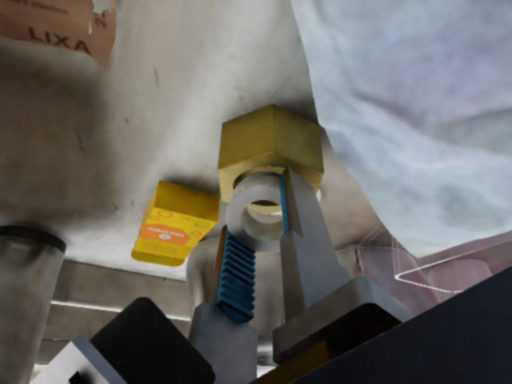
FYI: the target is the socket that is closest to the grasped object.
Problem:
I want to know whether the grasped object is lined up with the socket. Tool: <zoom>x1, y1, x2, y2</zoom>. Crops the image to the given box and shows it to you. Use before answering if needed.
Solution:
<zoom>210, 110, 340, 240</zoom>
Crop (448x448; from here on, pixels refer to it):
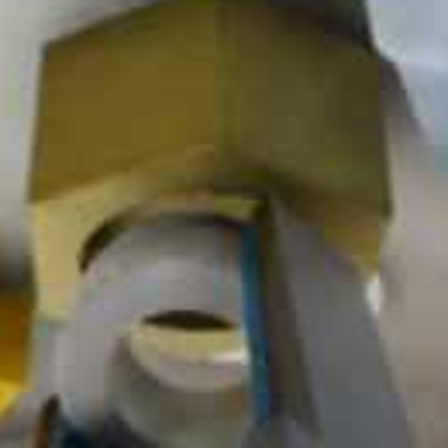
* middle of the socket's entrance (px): (203, 269)
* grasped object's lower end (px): (199, 326)
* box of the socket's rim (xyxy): [78, 194, 329, 331]
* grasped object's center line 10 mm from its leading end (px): (192, 361)
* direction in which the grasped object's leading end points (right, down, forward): [0.13, -0.45, 0.88]
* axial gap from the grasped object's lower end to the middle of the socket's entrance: 9.7 mm
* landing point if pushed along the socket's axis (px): (199, 270)

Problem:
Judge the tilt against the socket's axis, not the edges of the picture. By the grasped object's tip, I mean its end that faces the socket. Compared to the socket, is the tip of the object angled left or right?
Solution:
Right.

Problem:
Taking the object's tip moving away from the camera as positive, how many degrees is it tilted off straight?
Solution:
30.6°
